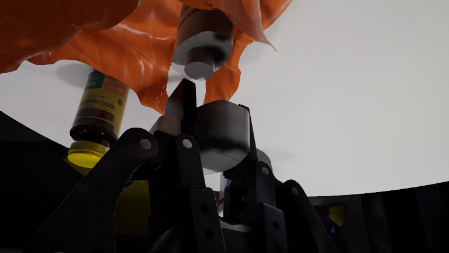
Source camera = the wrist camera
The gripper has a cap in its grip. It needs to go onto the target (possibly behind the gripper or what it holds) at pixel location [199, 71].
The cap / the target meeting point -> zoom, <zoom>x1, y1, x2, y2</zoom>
<zoom>140, 10, 300, 170</zoom>
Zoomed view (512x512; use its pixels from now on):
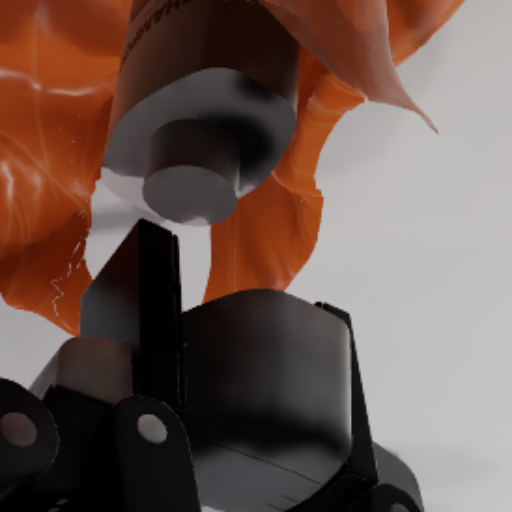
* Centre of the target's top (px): (189, 197)
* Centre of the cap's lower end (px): (227, 364)
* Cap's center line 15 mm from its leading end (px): (222, 446)
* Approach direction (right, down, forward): [0.05, -0.87, 0.49]
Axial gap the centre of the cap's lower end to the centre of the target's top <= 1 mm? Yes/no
No
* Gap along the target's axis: 39.5 mm
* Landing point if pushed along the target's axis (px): (241, 178)
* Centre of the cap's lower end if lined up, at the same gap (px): (170, 379)
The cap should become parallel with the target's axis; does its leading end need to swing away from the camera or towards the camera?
Towards
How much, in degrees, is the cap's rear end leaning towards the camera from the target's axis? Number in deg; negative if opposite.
2
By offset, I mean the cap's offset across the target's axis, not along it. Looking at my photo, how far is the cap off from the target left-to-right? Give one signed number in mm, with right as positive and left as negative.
+9.3 mm
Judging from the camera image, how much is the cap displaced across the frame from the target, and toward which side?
9.3 mm toward the right
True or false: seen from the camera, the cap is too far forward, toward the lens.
True
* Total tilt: 2 deg
